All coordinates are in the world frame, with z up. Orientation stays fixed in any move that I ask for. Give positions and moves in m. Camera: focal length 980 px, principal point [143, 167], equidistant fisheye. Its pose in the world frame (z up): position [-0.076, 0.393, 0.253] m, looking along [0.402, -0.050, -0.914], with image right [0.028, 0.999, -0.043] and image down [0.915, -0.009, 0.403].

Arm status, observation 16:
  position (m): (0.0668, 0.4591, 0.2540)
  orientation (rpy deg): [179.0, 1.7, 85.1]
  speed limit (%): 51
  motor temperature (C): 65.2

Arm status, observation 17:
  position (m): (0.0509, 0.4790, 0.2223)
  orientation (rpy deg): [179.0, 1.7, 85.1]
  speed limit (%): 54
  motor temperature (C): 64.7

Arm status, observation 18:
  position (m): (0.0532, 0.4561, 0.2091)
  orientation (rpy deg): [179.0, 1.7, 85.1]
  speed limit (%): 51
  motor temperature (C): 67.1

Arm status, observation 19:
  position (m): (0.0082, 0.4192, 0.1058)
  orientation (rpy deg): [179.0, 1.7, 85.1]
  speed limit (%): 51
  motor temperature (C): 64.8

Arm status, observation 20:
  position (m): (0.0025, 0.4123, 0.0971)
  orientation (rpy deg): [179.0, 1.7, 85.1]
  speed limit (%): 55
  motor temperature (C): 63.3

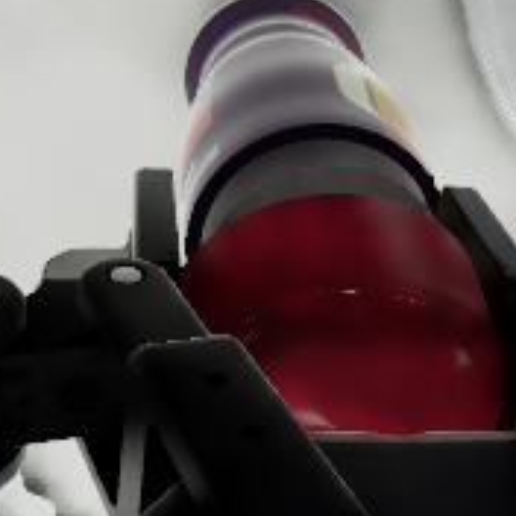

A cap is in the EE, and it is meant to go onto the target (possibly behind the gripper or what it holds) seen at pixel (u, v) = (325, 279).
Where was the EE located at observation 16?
(0.0668, 0.4591, 0.2540)
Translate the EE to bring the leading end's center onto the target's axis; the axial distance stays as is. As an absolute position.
(0.0022, 0.4145, 0.0971)
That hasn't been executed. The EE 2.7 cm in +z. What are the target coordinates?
(0.0025, 0.4123, 0.1241)
